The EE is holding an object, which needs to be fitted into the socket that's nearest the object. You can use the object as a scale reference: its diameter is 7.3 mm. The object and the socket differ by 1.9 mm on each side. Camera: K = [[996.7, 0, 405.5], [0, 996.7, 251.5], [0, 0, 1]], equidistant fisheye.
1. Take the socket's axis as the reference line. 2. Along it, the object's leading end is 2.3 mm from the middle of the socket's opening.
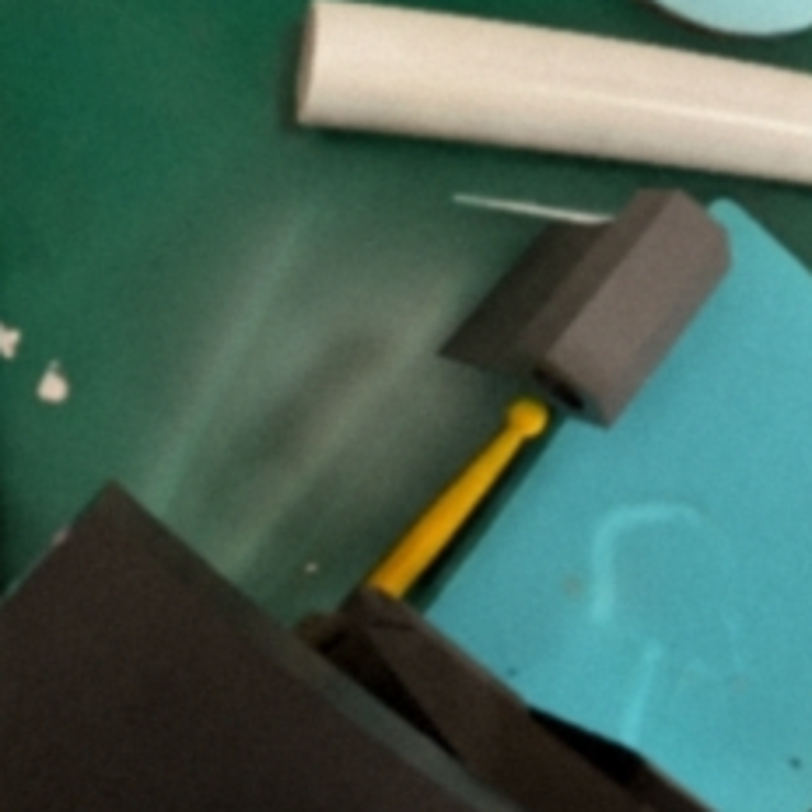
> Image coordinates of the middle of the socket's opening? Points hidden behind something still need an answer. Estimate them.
(558, 389)
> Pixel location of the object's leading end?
(538, 398)
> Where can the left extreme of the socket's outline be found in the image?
(533, 368)
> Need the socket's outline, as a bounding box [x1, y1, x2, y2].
[532, 367, 584, 410]
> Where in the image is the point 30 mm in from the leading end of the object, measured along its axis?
(427, 533)
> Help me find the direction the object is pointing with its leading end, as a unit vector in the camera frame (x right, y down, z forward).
[0.64, -0.72, 0.27]
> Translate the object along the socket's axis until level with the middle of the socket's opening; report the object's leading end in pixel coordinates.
(546, 388)
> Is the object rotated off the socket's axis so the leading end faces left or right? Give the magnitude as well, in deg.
0°
